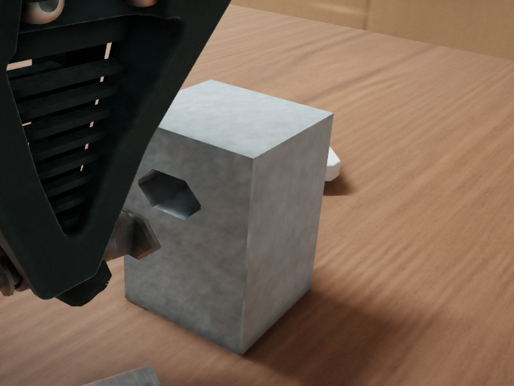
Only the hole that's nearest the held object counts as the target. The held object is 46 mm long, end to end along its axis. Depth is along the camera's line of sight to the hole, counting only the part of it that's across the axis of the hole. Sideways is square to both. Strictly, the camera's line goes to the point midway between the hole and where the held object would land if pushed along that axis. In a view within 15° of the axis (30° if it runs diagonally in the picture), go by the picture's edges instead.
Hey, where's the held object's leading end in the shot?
[132, 230]
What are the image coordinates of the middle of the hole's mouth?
[168, 194]
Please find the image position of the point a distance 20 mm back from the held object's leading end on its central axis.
[66, 250]
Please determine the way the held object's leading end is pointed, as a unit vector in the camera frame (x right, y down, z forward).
[0.59, -0.19, 0.78]
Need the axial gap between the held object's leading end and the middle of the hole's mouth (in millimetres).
20.9
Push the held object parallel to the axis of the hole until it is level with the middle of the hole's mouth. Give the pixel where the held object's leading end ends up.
[184, 200]
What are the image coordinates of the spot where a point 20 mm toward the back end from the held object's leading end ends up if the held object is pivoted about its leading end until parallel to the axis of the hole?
[71, 264]
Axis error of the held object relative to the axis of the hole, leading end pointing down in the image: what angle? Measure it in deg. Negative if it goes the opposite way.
+9.6
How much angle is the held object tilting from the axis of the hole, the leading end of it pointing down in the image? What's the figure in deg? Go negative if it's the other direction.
+9.6
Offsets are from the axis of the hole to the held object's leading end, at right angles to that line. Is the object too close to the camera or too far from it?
Too close
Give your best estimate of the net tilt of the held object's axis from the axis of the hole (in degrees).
9.8
